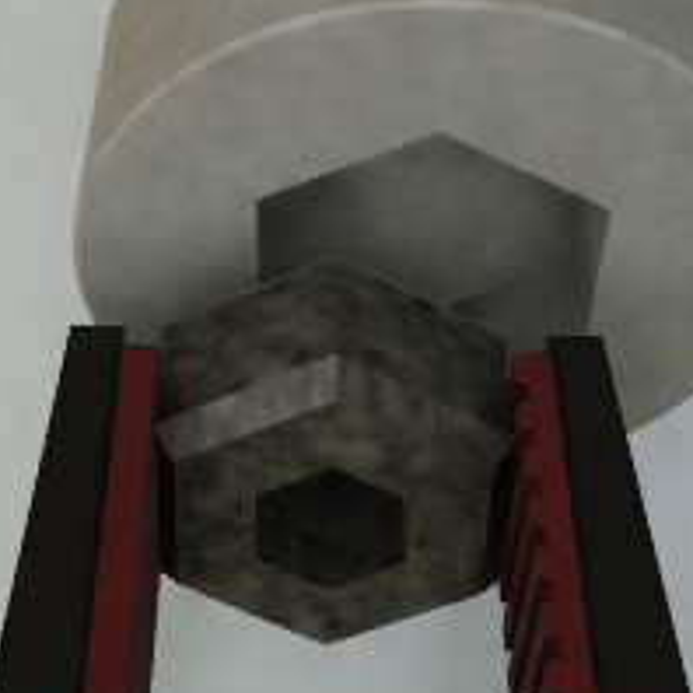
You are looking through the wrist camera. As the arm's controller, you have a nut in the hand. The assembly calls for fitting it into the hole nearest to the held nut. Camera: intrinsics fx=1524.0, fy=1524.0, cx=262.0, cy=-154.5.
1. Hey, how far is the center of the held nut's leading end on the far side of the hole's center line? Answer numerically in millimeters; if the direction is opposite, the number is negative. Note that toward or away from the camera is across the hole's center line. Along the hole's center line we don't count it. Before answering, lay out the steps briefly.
Leading end at [329, 386], hole at [426, 273]
Gap along the axis ≈ 4.3 mm
Pushed straight in, it lands at [329, 347]
Its miss has a component of 72.9 px farther from the camera
Scale that way ≈ 6.98 px/mm
Offset = 72.9 / 6.98 = 10.4 mm
Answer: 10.4

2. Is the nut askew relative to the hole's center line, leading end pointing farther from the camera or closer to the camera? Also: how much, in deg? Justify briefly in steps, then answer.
If it were straight, the nut would be seen about 54° from end-on
It's seen about 47° from end-on
Its rear end leans 54 - 47 = 7° closer to the camera, so its leading end points farther from the camera
Answer: 7° farther

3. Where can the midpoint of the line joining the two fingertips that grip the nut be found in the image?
[332, 435]

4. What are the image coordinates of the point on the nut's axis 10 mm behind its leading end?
[330, 475]

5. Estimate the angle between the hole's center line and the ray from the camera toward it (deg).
50

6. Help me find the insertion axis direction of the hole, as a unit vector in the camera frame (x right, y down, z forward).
[0.03, -0.57, 0.82]

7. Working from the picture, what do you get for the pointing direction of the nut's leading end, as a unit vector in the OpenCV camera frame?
[0.03, -0.46, 0.89]

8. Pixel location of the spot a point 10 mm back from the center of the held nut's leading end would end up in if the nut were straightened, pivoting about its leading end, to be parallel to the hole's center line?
[330, 485]
